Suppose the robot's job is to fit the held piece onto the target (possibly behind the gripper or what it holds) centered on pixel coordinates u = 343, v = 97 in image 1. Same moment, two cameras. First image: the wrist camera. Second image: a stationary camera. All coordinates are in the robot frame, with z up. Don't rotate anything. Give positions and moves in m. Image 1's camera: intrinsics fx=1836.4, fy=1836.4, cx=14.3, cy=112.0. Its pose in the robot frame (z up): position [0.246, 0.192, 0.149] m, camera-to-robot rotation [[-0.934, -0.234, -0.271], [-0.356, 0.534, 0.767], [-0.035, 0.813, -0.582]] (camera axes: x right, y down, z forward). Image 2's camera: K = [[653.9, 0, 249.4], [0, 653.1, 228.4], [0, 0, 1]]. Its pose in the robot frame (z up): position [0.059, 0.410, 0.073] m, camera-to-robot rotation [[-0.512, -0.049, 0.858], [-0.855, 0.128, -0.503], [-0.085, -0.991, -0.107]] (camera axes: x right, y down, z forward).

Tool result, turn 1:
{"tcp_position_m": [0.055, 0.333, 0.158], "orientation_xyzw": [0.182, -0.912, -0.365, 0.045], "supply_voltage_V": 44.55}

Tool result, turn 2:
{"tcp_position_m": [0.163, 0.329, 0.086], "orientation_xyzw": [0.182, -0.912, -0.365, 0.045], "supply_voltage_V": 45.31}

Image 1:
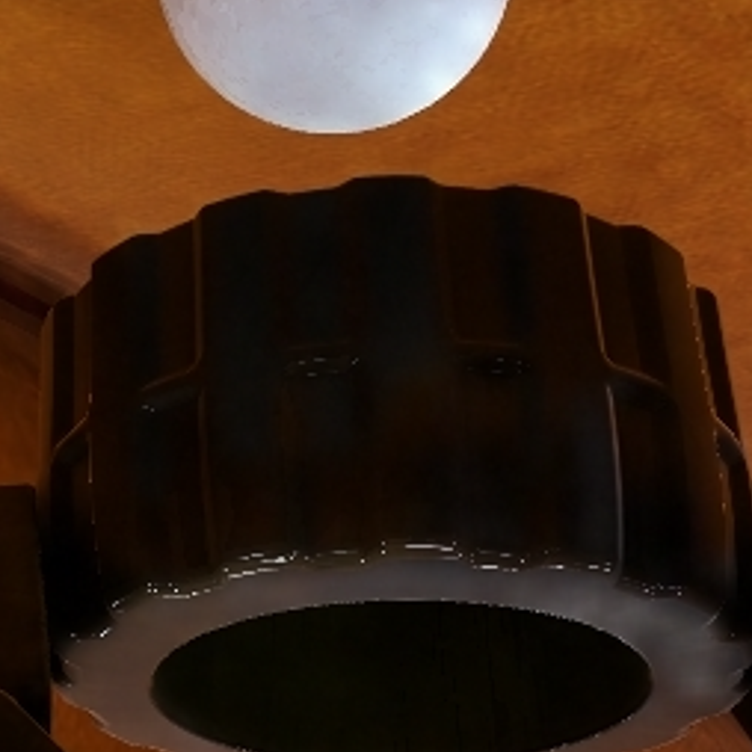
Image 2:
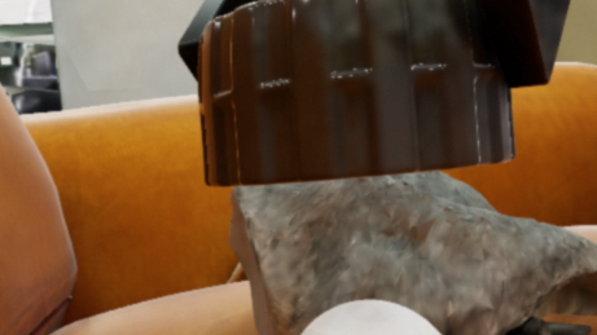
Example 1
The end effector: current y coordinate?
0.329

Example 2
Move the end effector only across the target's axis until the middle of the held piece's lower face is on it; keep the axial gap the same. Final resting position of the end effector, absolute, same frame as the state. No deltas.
[0.165, 0.327, 0.086]

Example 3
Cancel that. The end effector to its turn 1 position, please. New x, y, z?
[0.055, 0.333, 0.158]

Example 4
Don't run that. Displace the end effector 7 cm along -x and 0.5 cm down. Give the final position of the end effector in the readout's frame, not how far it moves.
[0.093, 0.329, 0.081]
